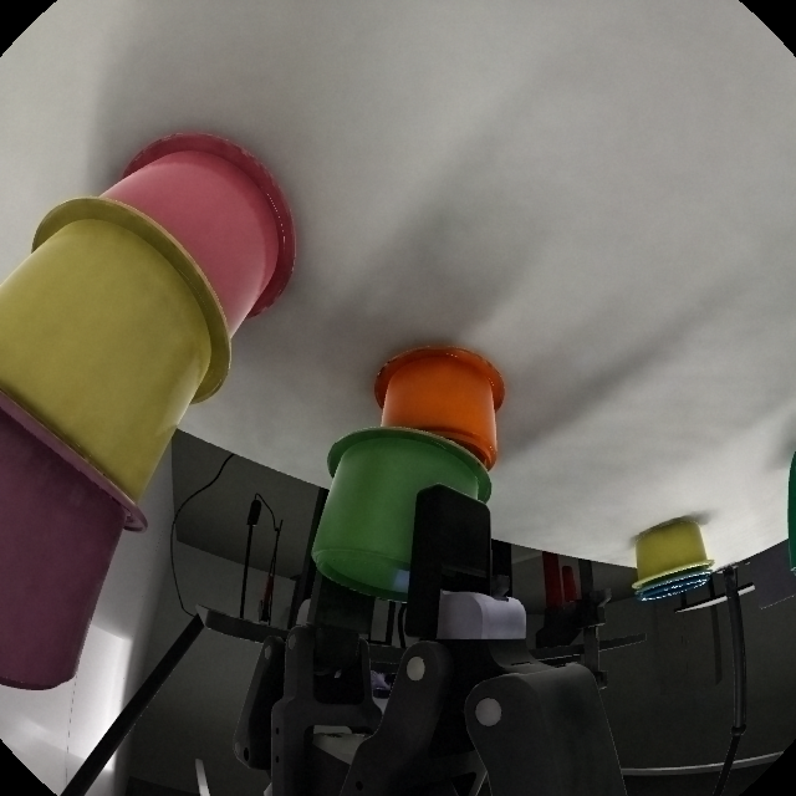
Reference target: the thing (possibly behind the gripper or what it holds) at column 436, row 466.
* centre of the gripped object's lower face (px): (408, 478)
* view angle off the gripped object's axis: 59°
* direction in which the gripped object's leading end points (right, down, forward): [0.21, -0.70, 0.69]
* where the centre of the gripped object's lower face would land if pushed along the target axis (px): (409, 463)
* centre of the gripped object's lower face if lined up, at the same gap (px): (436, 481)

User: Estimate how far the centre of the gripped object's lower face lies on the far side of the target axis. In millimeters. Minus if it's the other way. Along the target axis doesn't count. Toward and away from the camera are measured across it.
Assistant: -0.7

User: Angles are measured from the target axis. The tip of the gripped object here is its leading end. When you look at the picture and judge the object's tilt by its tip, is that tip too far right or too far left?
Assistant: The tip is too far right.

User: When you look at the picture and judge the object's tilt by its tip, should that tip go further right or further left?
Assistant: The tip should go further left.

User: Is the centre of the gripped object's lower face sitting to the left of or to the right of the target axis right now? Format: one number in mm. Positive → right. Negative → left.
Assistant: -9.3

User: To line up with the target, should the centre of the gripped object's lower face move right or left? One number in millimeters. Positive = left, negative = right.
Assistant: -9.3

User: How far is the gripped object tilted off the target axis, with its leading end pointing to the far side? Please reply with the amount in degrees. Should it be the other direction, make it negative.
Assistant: 5
